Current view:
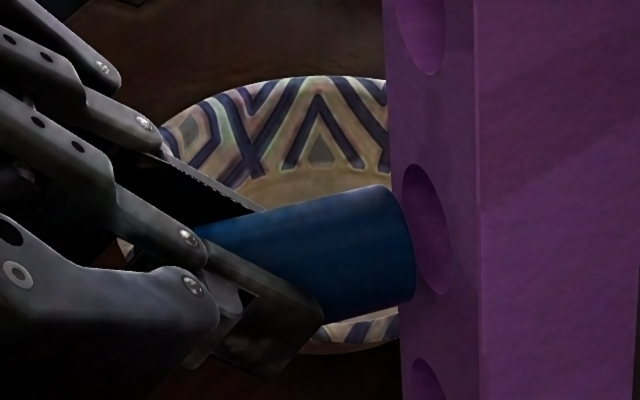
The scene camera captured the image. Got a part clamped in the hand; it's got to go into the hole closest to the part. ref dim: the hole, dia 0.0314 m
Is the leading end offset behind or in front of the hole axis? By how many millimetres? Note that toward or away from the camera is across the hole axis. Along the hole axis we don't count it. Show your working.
Leading end at (395, 243), hole at (426, 229)
Gap along the axis ≈ 6.8 mm
Pushed straight in, it lands at (422, 236)
Its miss has a component of 5.7 px away from the viewer
Scale that way ≈ 1.29 px/mm
Offset = 5.7 / 1.29 = 4.4 mm
So: Behind, 4.4 mm
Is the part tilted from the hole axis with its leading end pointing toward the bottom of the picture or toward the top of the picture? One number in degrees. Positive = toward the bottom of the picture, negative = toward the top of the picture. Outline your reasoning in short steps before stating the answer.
Leading end at (395, 243)
20 mm back along its center line: (315, 262)
If it were straight, that would be at (315, 261)
The difference has a component of 1.2 px toward the bottom of the picture
At about 4.29 px/mm, that's 1.2 / 4.29 = 0.3 mm
Its tail end leans asin(0.3 / 20) = 1° that way, so its leading end points toward the top of the picture
So: -1
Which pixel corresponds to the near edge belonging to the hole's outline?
(447, 224)
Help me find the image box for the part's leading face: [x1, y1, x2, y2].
[373, 183, 418, 302]
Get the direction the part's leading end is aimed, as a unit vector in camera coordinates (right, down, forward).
[0.95, -0.22, 0.23]
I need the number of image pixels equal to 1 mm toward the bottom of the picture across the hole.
4.3
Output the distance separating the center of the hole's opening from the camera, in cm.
30.0 cm
